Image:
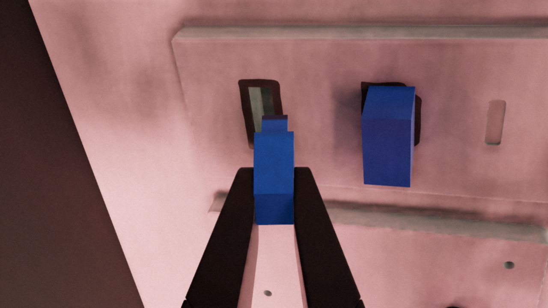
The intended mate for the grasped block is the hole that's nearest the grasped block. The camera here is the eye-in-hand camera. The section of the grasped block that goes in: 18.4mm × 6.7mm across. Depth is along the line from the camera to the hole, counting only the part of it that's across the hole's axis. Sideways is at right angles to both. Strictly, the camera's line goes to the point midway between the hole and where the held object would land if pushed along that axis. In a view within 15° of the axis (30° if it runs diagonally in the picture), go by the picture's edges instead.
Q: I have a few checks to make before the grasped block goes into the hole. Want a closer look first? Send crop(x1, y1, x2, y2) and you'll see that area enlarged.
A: crop(160, 20, 400, 260)
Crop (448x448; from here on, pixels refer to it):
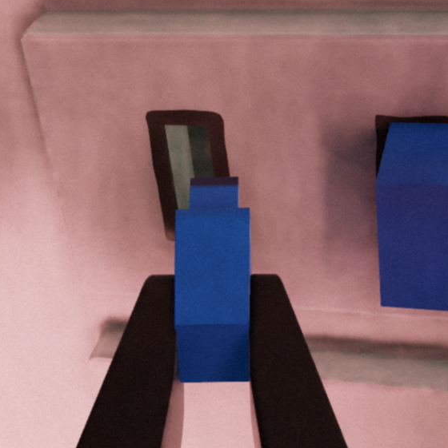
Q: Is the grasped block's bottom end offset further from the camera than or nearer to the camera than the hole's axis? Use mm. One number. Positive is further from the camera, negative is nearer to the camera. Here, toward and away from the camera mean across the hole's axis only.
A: -5.9
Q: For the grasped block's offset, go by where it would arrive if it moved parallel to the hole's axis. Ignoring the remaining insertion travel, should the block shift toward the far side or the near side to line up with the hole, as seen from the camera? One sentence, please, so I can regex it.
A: It should shift toward the far side.
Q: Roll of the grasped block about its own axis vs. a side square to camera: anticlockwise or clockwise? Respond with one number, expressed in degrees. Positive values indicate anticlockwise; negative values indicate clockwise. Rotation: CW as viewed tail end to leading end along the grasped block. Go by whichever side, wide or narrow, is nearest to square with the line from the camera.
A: 4
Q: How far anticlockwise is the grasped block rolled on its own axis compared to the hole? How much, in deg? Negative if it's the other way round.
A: -4
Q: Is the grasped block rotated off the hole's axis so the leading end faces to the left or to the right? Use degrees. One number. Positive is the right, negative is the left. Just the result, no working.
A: -13
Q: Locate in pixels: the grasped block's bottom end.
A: [217, 231]
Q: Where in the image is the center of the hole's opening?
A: [192, 178]
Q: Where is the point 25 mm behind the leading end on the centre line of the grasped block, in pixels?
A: [213, 349]
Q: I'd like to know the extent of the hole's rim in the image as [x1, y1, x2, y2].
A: [161, 124, 222, 230]
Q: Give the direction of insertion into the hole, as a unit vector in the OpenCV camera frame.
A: [0.27, -0.58, 0.77]
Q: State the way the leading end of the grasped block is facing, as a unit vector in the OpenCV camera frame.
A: [0.02, -0.60, 0.80]
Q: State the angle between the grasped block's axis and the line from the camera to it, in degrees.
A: 36 degrees
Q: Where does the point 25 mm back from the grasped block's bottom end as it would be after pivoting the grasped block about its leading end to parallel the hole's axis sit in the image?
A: [164, 344]
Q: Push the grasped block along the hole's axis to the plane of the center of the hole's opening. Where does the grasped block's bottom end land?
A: [245, 171]
